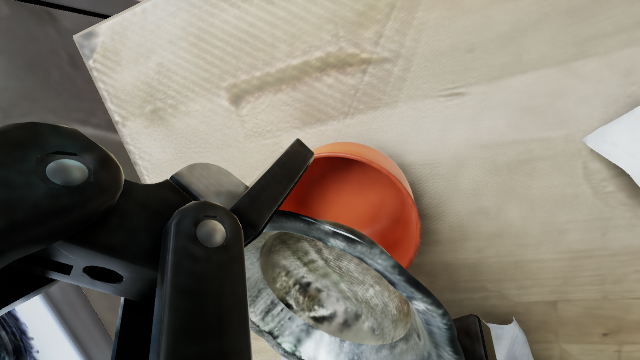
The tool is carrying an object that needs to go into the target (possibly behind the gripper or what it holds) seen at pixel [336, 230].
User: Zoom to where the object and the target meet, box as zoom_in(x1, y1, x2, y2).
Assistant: zoom_in(250, 60, 550, 360)
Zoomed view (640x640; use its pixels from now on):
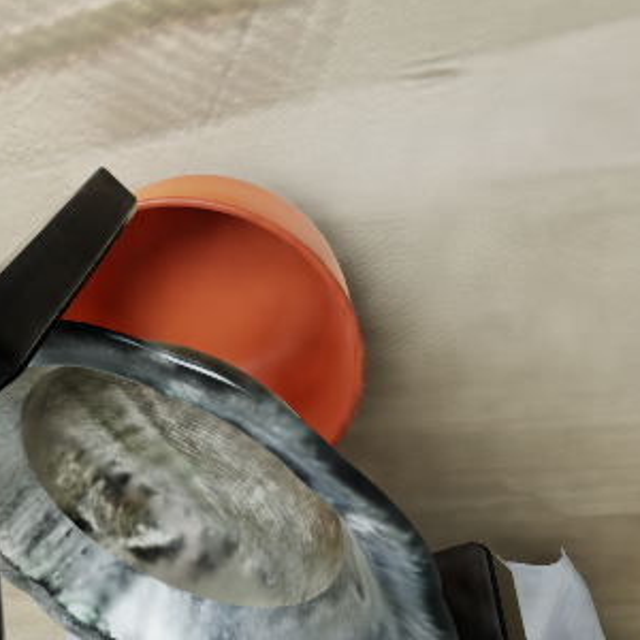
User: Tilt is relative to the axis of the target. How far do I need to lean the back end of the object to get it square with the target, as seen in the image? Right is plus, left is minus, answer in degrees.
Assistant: 8°
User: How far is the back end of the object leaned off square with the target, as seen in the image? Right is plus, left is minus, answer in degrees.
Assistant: -8°
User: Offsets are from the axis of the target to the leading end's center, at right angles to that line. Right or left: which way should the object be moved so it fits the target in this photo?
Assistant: left
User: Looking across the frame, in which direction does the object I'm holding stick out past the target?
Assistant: To the right.
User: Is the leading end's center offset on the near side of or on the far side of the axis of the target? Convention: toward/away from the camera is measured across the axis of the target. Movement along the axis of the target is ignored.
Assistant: Far side
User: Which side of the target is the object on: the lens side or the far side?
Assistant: the far side
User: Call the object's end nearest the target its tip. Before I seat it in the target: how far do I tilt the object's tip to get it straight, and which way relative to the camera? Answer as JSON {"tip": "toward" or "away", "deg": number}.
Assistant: {"tip": "away", "deg": 15}
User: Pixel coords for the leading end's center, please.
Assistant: [196, 425]
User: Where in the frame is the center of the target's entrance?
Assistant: [183, 364]
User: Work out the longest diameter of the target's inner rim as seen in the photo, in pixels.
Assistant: 330 px
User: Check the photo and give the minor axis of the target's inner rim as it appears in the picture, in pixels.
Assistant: 279 px
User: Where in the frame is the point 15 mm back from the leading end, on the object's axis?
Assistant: [167, 487]
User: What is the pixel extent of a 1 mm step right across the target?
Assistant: 4.6
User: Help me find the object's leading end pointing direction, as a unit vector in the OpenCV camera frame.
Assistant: [0.41, -0.51, 0.75]
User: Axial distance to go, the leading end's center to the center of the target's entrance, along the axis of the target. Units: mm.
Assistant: 14 mm
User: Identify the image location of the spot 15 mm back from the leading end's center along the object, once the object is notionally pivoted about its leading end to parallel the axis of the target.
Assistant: [182, 477]
